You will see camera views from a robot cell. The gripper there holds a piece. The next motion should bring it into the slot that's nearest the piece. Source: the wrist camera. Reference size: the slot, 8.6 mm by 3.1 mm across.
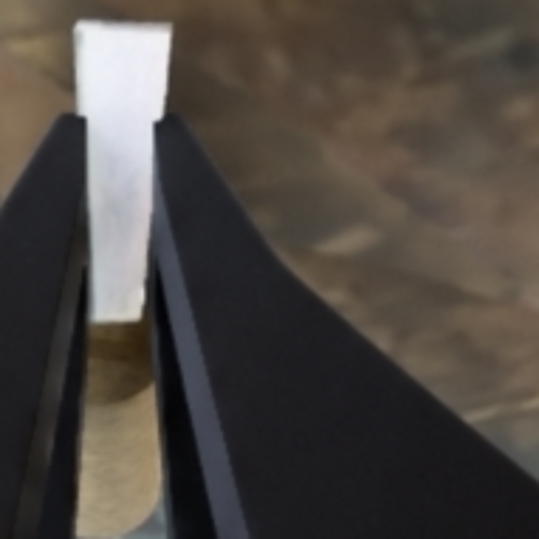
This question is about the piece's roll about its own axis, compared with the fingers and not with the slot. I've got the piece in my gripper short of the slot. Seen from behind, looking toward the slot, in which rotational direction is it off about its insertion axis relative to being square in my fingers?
Clockwise
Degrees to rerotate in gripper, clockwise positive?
-9°
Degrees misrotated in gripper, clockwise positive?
+9°
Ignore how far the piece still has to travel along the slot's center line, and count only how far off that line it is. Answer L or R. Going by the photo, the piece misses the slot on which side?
R
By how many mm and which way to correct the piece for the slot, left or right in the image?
2 mm left
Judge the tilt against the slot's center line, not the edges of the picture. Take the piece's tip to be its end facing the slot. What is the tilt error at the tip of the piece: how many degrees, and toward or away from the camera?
12° toward the camera
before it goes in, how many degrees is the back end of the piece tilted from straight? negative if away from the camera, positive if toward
-12°
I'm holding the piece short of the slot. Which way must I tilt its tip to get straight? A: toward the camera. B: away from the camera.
B
